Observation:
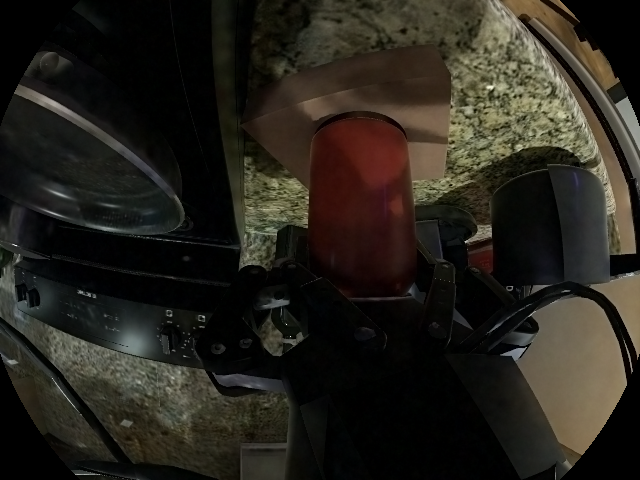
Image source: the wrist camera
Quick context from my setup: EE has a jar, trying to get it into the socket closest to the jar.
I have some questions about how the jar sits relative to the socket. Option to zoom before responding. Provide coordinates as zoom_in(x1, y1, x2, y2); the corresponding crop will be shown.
zoom_in(170, 60, 500, 390)
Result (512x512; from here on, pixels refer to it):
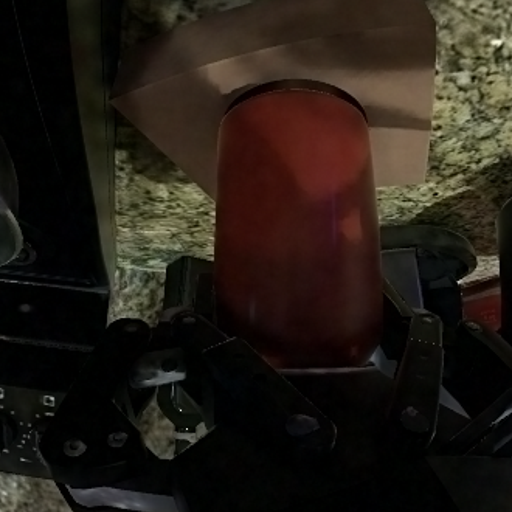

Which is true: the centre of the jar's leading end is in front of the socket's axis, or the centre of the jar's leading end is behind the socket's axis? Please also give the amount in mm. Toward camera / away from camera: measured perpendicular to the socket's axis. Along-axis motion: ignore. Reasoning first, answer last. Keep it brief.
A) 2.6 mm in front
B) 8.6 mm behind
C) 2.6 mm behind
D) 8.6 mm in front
Leading end at [293, 129], socket at [295, 130]
Gap along the axis ≈ 6.1 mm
Pushed straight in, it lands at [292, 119]
Its miss has a component of 10.5 px toward the viewer
Scale that way ≈ 1.22 px/mm
Offset = 10.5 / 1.22 = 8.6 mm
Answer: D

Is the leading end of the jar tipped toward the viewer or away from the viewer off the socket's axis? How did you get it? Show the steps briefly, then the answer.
If it were straight, the jar would be seen about 52° from end-on
It's seen about 59° from end-on
Its back end leans 59 - 52 = 7° away from the viewer, so its leading end points toward the viewer
Answer: toward

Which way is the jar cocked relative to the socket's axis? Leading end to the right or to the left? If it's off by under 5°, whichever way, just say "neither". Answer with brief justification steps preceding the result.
Leading end at [293, 129]
50 mm back along its center line: [297, 227]
If it were straight, that would be at [296, 222]
The difference has a component of 0.2 px to the right
At about 2.3 px/mm, that's 0.2 / 2.3 = 0.1 mm
Its back end leans asin(0.1 / 50) = 0° that way
Answer: neither
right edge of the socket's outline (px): [367, 130]
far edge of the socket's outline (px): [296, 168]
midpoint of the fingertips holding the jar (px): [290, 287]
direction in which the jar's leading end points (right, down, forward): [0.02, -0.99, 0.14]
